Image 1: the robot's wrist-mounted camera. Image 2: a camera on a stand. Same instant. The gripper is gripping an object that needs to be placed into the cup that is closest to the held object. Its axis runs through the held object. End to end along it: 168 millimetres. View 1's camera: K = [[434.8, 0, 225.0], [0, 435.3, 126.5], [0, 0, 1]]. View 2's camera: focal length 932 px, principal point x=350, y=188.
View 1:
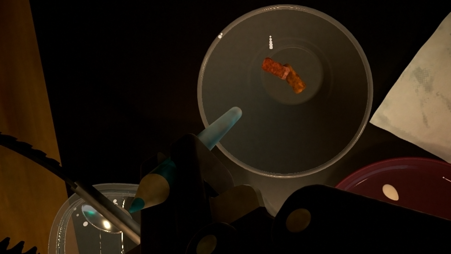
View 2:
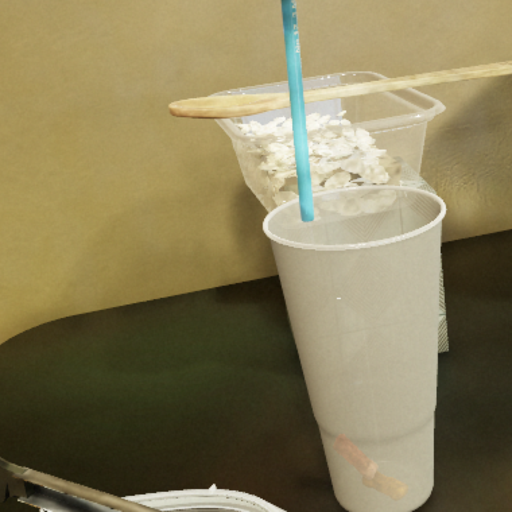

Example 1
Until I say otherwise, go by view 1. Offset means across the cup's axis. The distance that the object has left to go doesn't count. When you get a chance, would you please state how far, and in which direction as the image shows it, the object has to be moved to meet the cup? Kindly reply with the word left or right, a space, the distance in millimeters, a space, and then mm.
right 25.8 mm
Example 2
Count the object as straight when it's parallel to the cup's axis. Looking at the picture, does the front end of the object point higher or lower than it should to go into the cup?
lower
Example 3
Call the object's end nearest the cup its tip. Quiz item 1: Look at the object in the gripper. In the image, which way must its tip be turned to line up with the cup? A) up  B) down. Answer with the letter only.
A
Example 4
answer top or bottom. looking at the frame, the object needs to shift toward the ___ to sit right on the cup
top
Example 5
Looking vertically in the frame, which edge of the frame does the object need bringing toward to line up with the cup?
The top edge
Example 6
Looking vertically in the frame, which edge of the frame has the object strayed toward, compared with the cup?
The bottom edge
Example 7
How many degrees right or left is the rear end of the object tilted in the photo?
2° right.
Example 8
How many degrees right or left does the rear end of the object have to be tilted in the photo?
2° left.
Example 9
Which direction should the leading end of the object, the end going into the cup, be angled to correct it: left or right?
right
